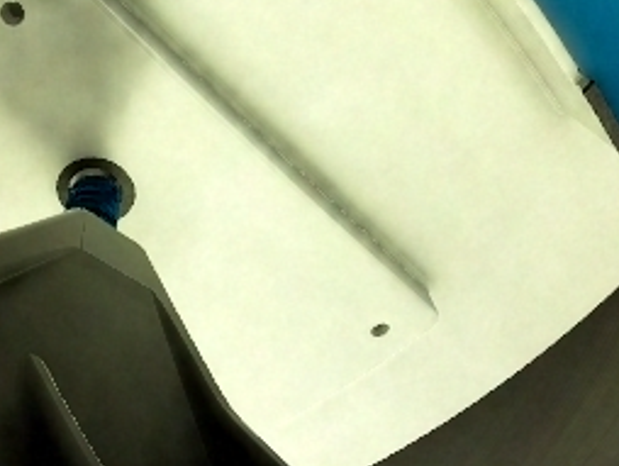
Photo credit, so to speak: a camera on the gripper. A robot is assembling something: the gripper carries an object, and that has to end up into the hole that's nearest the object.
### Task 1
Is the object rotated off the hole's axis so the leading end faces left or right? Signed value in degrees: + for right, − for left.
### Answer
-1
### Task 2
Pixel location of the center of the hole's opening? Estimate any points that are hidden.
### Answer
(95, 192)
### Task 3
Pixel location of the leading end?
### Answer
(95, 196)
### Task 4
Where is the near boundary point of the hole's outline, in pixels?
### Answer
(101, 169)
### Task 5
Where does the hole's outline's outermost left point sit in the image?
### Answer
(68, 185)
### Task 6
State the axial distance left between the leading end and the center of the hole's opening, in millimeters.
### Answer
1.3
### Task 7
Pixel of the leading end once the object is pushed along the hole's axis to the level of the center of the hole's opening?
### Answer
(96, 192)
